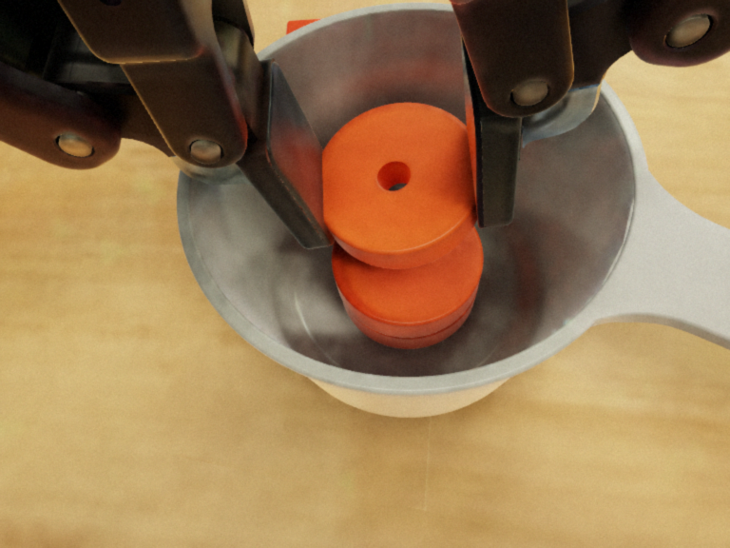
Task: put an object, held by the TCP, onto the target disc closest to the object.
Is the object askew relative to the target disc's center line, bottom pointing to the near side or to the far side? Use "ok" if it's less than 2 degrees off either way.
Far side

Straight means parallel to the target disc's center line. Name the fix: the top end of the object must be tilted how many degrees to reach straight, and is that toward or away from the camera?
5 degrees away from the camera

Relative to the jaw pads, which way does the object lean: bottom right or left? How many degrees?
0 degrees

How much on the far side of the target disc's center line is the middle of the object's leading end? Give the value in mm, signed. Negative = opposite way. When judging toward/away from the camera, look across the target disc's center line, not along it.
9

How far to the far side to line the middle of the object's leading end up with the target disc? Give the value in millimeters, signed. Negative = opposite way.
-9
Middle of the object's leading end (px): (402, 195)
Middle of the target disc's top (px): (406, 253)
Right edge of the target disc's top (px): (484, 251)
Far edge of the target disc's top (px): (405, 189)
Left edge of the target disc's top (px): (330, 254)
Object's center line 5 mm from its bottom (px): (398, 184)
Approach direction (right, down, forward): [0.08, 0.42, 0.90]
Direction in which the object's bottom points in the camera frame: [0.22, 0.34, 0.92]
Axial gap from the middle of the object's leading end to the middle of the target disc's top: 12 mm
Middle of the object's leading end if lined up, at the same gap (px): (406, 229)
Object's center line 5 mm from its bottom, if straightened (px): (401, 182)
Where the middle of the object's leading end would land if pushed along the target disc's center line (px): (402, 221)
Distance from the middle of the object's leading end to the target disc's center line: 9 mm
